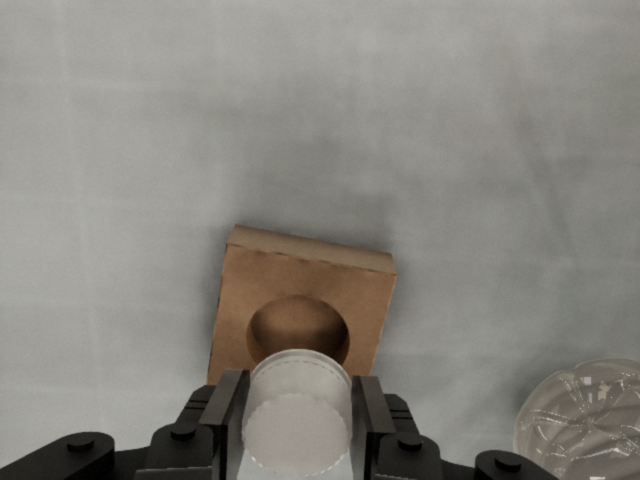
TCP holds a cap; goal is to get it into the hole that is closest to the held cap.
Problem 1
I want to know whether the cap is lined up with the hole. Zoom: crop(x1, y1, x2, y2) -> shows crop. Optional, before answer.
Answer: crop(170, 250, 400, 480)
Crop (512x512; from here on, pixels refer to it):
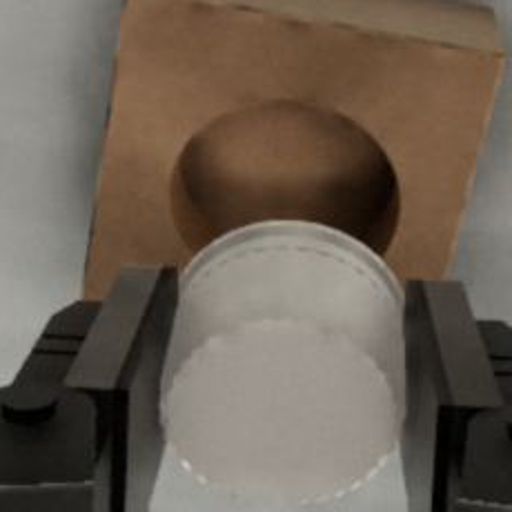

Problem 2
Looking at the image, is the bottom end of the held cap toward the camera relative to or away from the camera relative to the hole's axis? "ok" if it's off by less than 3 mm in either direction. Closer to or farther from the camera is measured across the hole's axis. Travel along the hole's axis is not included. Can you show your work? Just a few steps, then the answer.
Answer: Leading end at (289, 326), hole at (284, 202)
Gap along the axis ≈ 23.9 mm
Pushed straight in, it lands at (296, 227)
Its miss has a component of 23.6 px away from the camera
Scale that way ≈ 5.79 px/mm
Offset = 23.6 / 5.79 = 4.1 mm
Answer: Away

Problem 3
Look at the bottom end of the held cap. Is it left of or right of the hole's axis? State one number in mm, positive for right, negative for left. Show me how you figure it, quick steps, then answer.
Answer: Leading end at (289, 326), hole at (284, 202)
Gap along the axis ≈ 23.9 mm
Pushed straight in, it lands at (296, 227)
Its miss has a component of 13.7 px right
Scale that way ≈ 6.69 px/mm
Offset = 13.7 / 6.69 = 2.0 mm
Answer: 2.0

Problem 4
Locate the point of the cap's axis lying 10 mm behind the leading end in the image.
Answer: (286, 373)

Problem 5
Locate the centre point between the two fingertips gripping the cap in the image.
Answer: (287, 366)

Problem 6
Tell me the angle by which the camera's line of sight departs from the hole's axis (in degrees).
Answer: 31

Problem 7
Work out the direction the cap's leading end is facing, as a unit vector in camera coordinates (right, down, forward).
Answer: [0.01, -0.30, 0.96]

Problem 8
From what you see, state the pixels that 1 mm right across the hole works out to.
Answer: 6.7
